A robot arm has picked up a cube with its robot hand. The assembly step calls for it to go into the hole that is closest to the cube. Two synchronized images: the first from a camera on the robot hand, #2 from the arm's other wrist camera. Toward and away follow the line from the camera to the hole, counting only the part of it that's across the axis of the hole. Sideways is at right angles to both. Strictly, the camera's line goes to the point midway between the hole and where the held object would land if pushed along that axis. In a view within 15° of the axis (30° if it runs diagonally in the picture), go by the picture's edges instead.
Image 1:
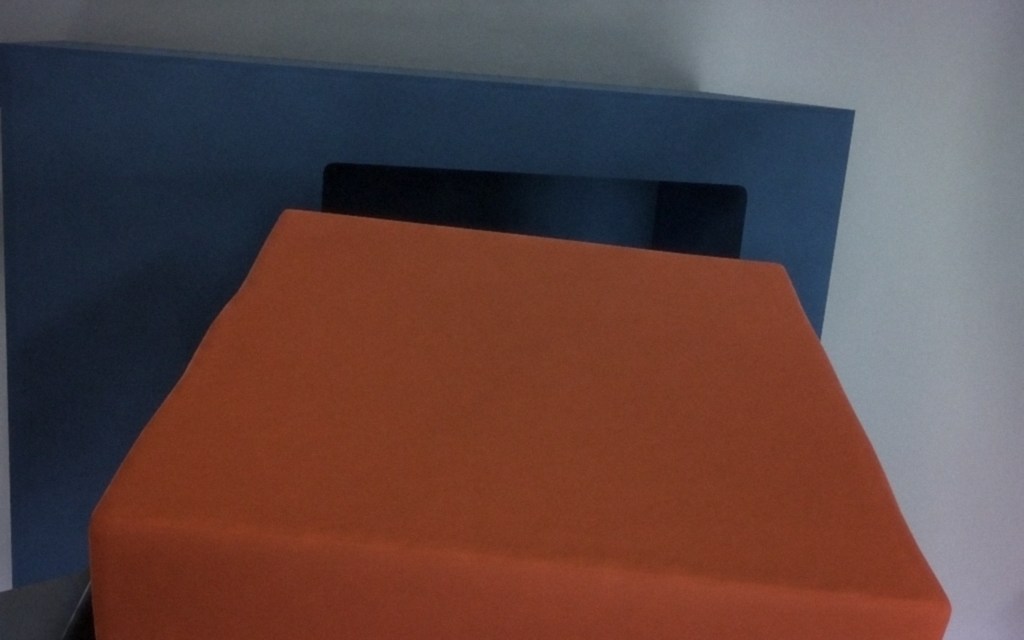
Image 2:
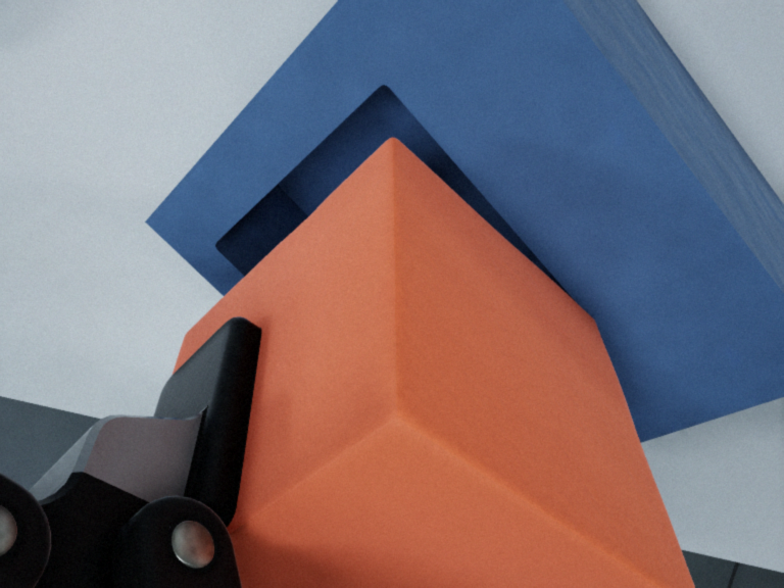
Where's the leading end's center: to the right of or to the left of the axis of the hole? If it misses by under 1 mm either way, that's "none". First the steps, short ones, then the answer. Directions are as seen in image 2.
Leading end at [390, 326], hole at [382, 274]
Gap along the axis ≈ 14.0 mm
Pushed straight in, it lands at [410, 287]
Its miss has a component of 30.9 px to the right
Scale that way ≈ 4.46 px/mm
Offset = 30.9 / 4.46 = 6.9 mm
Answer: right
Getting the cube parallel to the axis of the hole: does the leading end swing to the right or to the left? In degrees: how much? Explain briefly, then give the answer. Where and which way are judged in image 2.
Leading end at [390, 326]
50 mm back along its center line: [394, 548]
If it were straight, that would be at [281, 529]
The difference has a component of 106.2 px to the right
At about 6.72 px/mm, that's 106.2 / 6.72 = 15.8 mm
Its rear end leans asin(15.8 / 50) = 18° that way, so its leading end points to the left
Answer: right, 18°
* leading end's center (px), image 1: [507, 453]
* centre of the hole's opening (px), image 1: [527, 396]
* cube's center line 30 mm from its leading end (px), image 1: [498, 611]
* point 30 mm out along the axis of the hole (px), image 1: [593, 475]
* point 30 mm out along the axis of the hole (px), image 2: [329, 361]
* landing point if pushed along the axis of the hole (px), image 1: [483, 418]
